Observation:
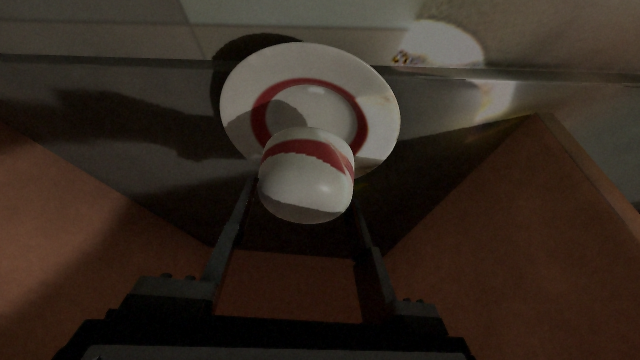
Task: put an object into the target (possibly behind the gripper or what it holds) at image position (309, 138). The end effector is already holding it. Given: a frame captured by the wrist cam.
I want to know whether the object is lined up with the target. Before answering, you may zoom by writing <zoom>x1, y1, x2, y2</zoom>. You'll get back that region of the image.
<zoom>150, 0, 510, 360</zoom>
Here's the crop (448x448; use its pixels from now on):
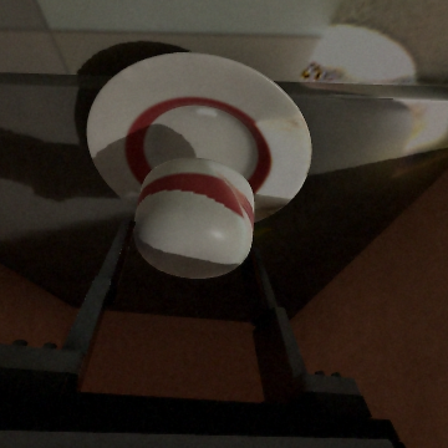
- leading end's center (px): (197, 199)
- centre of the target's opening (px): (198, 172)
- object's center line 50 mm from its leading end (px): (190, 264)
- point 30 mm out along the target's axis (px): (194, 201)
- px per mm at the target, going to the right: 1.3
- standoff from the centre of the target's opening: 33.1 mm
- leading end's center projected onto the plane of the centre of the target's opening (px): (202, 166)
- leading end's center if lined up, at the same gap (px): (193, 205)
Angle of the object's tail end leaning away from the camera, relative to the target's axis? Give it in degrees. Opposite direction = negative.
-0.2
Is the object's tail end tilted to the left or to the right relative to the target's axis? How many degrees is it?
right, 1.2°
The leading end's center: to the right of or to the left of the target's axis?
right
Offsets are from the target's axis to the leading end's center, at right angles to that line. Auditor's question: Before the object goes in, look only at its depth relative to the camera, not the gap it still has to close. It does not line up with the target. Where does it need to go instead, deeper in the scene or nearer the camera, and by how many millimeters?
Deeper in the scene, 7.3 mm
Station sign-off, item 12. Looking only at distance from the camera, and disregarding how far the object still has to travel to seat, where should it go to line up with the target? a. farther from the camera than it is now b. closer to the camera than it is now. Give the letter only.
a
